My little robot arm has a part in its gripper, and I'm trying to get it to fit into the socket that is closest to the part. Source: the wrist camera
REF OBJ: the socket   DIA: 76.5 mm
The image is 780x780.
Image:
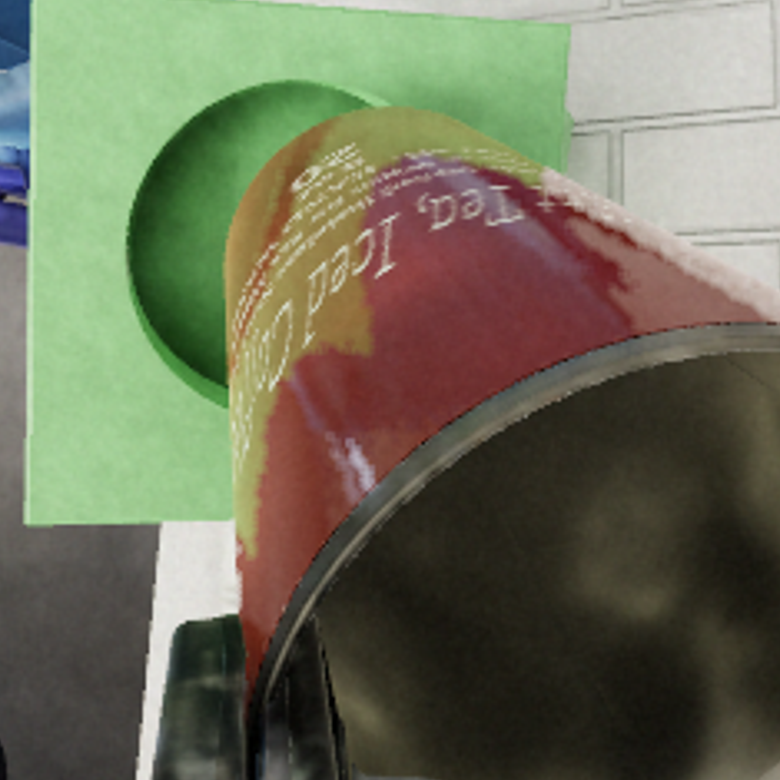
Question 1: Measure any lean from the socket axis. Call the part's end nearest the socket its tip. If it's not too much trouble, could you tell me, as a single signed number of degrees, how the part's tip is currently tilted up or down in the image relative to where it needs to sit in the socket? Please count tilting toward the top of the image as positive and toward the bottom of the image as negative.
+11°

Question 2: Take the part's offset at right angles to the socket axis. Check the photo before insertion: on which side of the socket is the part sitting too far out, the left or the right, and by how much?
The right, 16.6 mm

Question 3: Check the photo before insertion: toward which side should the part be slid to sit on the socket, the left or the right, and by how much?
The left, 16.6 mm

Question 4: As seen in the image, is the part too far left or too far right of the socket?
Too far right
